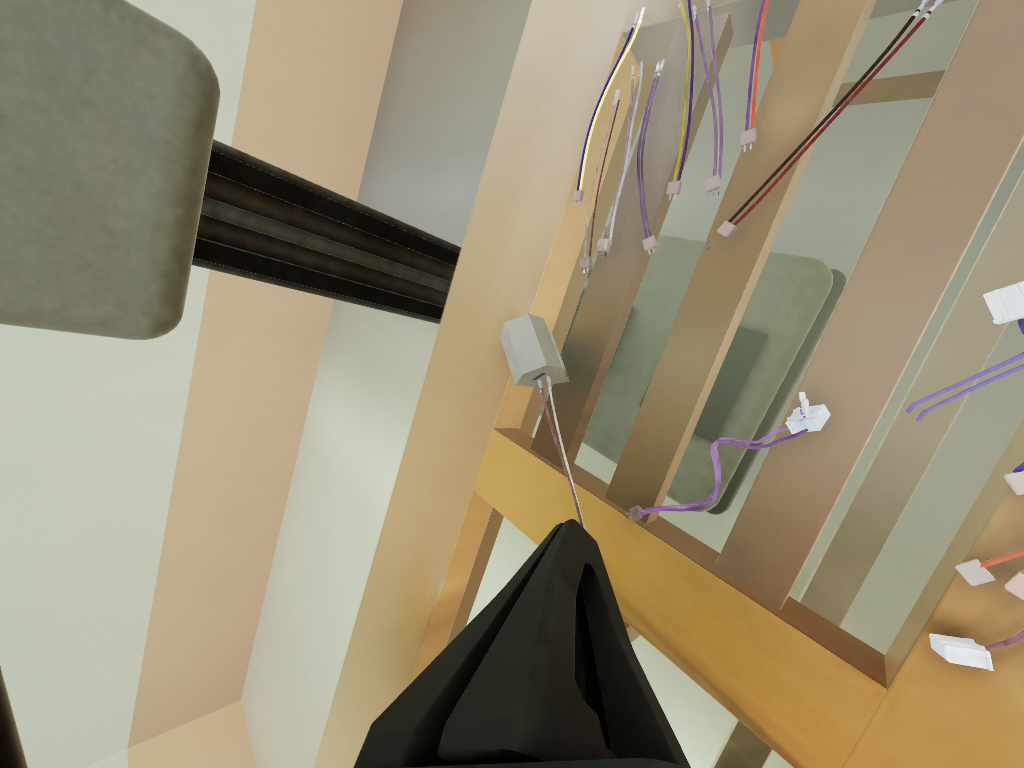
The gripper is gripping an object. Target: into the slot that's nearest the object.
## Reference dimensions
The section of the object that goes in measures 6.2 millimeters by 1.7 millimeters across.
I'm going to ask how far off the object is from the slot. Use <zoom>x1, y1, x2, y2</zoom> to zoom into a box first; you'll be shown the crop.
<zoom>500, 330, 600, 430</zoom>
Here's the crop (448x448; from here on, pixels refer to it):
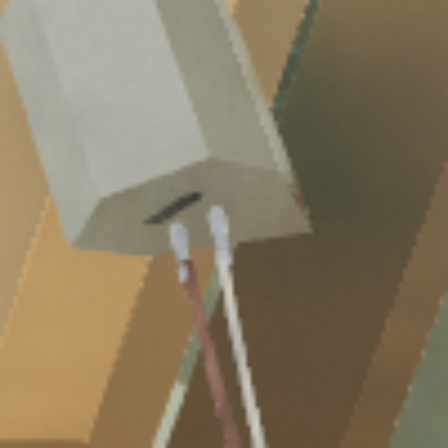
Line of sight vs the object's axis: 50.8°
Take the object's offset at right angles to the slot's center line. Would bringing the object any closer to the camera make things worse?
Yes
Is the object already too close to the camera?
Yes
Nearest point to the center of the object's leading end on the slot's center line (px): (183, 239)
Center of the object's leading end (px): (195, 216)
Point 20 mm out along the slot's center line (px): (230, 375)
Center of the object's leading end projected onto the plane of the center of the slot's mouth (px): (184, 185)
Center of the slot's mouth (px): (173, 209)
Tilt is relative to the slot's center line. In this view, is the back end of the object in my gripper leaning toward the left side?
Yes
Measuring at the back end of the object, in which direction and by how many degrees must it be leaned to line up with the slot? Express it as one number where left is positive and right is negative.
-4.7°
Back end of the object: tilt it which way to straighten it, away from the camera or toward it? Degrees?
Away from the camera, 18.8°
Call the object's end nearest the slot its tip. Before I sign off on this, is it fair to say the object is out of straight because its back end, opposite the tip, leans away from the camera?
No
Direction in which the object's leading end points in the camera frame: [-0.13, -0.76, 0.63]
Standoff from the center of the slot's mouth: 3.7 mm
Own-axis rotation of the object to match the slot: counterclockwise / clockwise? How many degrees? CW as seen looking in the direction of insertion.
Unclear from this view: probably between 9.0° counterclockwise and 45.0° counterclockwise. I'd look again from closer, or from another side.
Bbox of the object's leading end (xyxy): [169, 202, 221, 230]
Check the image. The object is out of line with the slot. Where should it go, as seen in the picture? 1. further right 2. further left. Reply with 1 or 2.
2
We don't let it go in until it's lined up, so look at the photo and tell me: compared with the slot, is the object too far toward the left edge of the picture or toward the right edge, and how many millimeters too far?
Toward the right edge, 2.0 mm
